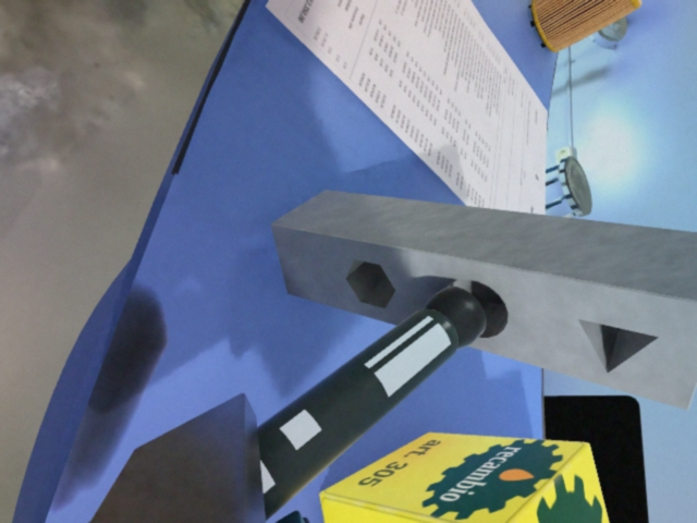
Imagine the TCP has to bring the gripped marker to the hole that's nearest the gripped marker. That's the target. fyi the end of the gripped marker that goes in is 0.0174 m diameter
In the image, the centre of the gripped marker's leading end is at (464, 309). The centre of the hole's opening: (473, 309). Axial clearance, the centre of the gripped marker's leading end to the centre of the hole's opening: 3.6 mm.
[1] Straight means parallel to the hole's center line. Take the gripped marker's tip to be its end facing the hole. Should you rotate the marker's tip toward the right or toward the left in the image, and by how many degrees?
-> Toward the left, 11°
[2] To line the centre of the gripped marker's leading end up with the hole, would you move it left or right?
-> Right
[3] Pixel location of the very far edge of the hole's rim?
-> (459, 329)
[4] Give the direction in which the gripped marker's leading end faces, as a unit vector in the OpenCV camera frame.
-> [0.71, -0.39, 0.58]
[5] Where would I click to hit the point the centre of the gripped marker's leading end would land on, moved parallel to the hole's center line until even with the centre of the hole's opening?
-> (468, 303)
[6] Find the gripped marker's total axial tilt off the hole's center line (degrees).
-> 12°
